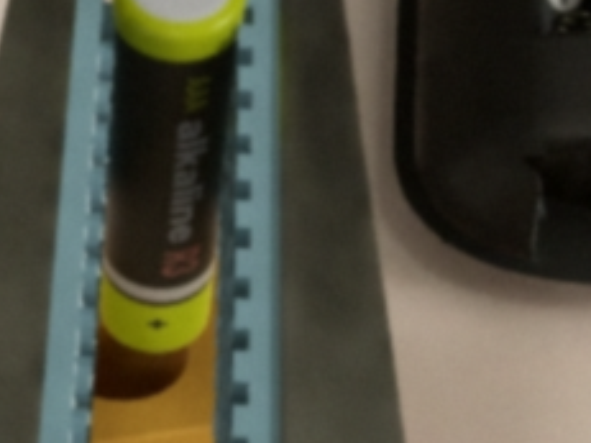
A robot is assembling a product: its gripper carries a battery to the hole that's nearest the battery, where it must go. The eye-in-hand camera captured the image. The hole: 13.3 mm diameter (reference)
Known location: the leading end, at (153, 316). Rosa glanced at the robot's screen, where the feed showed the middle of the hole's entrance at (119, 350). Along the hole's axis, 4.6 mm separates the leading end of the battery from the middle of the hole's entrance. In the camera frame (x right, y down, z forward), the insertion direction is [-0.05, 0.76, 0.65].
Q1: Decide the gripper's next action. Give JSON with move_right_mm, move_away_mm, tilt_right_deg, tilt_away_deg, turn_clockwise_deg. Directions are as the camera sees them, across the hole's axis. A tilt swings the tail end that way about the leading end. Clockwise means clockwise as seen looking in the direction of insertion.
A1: {"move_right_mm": -3.0, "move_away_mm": -0.2, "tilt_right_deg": 0, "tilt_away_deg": 11, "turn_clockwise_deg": 0}

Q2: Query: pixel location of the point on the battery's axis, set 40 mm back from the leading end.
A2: (177, 23)

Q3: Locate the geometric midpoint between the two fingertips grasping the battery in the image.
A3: (170, 88)

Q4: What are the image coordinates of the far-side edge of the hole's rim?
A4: (123, 301)

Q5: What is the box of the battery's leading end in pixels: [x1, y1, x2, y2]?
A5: [100, 274, 206, 360]

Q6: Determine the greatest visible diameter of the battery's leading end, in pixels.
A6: 107 px

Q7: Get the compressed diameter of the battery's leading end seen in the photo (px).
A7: 87 px

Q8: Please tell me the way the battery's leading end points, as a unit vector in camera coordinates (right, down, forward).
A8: [-0.04, 0.62, 0.78]

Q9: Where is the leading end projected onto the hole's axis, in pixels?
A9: (121, 315)

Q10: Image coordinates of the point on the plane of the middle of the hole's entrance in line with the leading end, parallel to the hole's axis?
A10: (151, 350)
